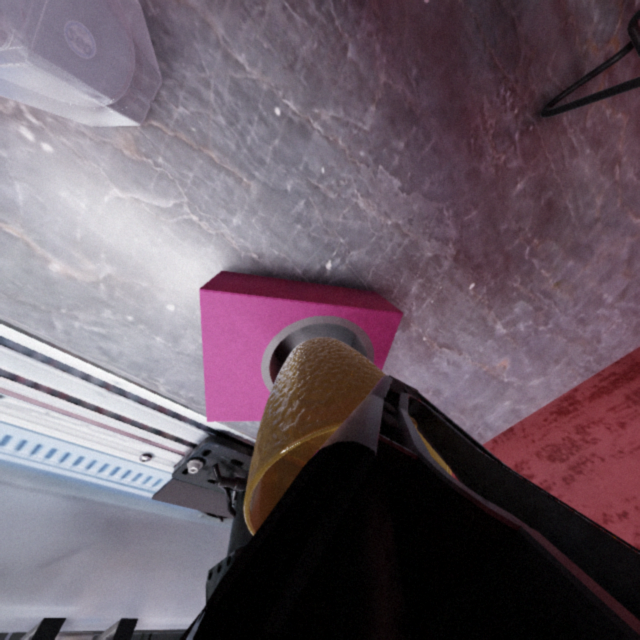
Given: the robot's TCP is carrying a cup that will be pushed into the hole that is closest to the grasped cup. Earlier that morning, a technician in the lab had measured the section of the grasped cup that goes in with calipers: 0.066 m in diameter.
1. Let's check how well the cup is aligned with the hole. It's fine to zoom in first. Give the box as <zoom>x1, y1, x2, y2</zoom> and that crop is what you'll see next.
<zoom>200, 280, 430, 510</zoom>
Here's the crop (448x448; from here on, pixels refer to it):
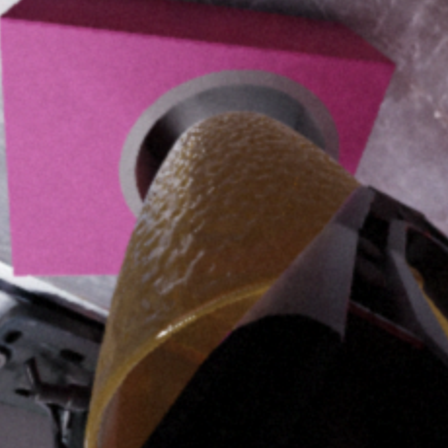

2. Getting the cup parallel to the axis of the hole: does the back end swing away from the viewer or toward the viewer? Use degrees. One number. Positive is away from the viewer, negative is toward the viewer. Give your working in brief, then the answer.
Leading end at (234, 172)
30 mm back along its center line: (249, 231)
If it were straight, that would be at (251, 238)
The difference has a component of 6.7 px toward the viewer
At about 2.45 px/mm, that's 6.7 / 2.45 = 2.7 mm
Its back end leans asin(2.7 / 30) = 5° that way, so its leading end points away from the viewer
Final answer: 5

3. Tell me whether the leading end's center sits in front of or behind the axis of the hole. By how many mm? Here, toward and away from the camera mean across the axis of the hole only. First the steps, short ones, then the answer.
Leading end at (234, 172), hole at (233, 170)
Gap along the axis ≈ 3.0 mm
Pushed straight in, it lands at (233, 167)
Its miss has a component of 3.0 px toward the viewer
Scale that way ≈ 2.16 px/mm
Offset = 3.0 / 2.16 = 1.4 mm
Final answer: 1.4 mm in front

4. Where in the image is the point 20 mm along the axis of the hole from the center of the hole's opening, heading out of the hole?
(243, 209)

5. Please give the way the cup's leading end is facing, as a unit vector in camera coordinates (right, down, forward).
[-0.14, -0.35, 0.93]

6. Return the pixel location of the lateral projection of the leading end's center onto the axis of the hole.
(235, 175)

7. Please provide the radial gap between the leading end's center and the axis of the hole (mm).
1.4
